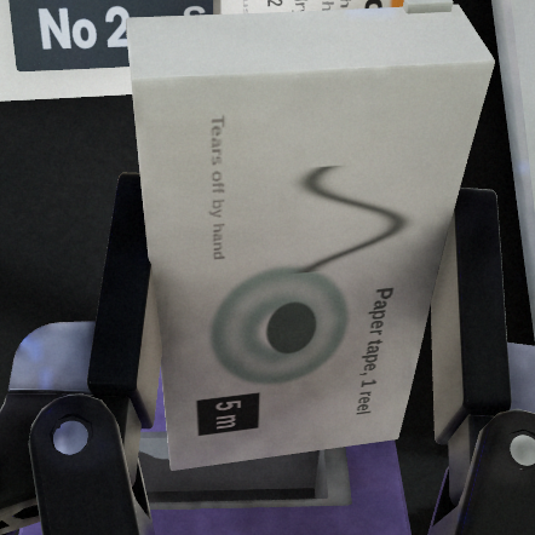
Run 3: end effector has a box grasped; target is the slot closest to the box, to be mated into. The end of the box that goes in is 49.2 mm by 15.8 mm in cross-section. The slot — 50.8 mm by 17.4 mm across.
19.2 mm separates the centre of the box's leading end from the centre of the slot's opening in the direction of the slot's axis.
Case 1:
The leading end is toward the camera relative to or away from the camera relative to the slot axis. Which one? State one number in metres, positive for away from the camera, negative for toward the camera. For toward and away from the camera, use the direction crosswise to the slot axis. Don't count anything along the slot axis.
-0.0008

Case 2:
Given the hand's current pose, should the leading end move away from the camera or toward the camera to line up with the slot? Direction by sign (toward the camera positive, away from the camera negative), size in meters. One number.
-0.0008

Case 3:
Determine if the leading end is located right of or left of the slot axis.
right

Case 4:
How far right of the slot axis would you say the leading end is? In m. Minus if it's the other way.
0.0137

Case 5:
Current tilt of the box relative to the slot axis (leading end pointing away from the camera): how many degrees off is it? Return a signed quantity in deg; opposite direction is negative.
1.1

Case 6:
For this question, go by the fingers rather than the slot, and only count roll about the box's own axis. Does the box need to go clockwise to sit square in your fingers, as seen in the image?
Yes

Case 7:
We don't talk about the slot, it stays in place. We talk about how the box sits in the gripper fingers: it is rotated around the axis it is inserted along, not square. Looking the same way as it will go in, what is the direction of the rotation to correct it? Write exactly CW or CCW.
CW

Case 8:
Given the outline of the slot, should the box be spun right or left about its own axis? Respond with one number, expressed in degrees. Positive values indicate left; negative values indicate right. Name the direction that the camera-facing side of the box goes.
7.8

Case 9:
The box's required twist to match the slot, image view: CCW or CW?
CW

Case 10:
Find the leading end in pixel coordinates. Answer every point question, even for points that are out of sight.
[280, 424]

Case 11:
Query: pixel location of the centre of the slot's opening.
[217, 467]

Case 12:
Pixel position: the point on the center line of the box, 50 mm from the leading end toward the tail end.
[293, 261]

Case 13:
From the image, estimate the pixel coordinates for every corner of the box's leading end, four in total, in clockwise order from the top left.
[163, 409], [379, 381], [399, 440], [170, 472]

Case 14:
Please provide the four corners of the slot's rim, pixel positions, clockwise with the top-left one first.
[111, 438], [322, 434], [329, 498], [104, 504]

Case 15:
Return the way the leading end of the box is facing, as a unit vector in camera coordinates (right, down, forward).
[-0.05, 0.69, 0.72]

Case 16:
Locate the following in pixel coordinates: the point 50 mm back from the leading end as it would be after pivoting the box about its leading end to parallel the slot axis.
[295, 257]

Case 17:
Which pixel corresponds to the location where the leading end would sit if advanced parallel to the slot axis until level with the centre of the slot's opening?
[276, 472]
